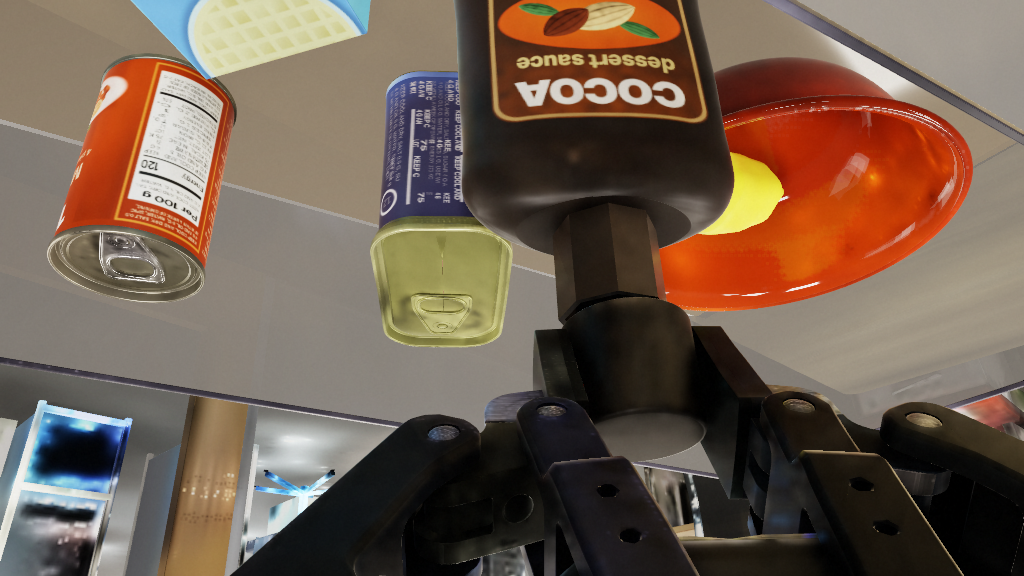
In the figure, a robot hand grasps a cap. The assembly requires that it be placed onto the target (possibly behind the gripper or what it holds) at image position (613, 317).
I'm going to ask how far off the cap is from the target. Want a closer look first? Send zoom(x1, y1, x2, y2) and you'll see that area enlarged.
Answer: zoom(480, 270, 720, 510)
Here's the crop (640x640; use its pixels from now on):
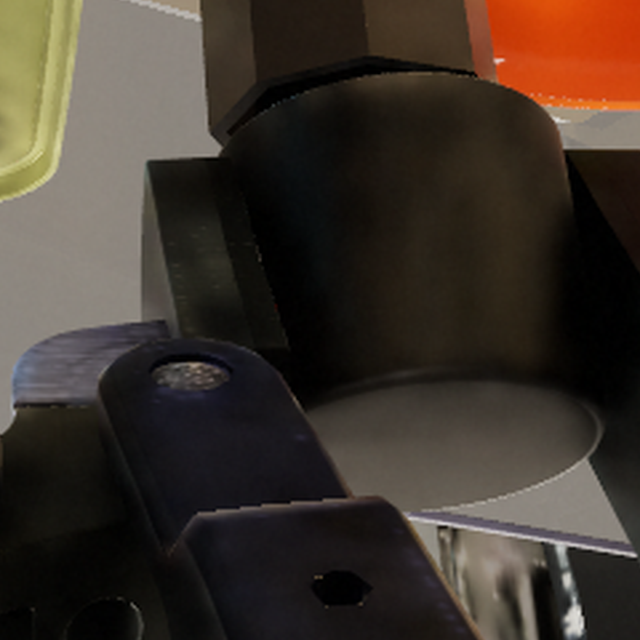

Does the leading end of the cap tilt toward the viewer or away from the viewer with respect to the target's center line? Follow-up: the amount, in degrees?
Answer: 4° away

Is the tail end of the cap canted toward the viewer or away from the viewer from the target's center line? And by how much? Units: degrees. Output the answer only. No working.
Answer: 4° toward

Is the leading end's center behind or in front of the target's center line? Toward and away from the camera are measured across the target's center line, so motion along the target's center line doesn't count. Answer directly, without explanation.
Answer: behind

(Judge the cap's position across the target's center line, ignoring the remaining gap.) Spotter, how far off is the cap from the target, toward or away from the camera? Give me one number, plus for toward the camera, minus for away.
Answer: -2.4 mm

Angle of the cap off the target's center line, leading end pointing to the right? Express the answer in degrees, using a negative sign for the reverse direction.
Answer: -1

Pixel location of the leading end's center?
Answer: [384, 164]

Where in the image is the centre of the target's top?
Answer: [356, 127]

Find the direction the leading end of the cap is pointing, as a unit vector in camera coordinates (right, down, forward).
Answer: [-0.03, -0.84, 0.55]

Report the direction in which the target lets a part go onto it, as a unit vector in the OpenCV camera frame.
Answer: [-0.03, -0.87, 0.48]

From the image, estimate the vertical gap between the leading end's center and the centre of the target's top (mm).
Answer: 2.6

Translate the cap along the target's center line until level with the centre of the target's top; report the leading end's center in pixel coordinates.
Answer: [380, 137]

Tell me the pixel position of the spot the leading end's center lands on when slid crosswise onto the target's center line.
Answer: [359, 154]

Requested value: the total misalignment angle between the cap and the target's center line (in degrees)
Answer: 4
